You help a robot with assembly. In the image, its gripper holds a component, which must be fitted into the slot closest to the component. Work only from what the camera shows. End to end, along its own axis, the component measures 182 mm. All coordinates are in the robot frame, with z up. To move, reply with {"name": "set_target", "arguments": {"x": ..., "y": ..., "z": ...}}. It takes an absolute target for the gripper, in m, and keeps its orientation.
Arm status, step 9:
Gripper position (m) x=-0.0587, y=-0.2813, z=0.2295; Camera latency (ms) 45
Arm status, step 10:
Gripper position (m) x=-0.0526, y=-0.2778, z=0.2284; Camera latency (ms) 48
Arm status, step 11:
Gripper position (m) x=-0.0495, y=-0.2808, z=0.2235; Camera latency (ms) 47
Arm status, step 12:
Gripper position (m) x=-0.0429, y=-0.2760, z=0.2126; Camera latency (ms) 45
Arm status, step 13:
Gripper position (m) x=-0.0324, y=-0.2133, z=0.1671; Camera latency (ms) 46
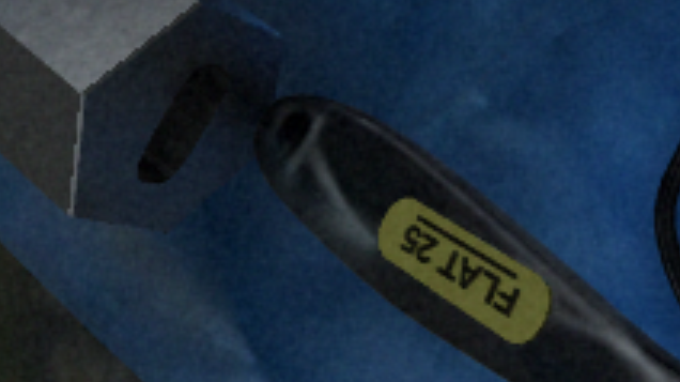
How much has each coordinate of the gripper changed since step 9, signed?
x=0.0263, y=0.0680, z=-0.0624
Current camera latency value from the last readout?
46 ms
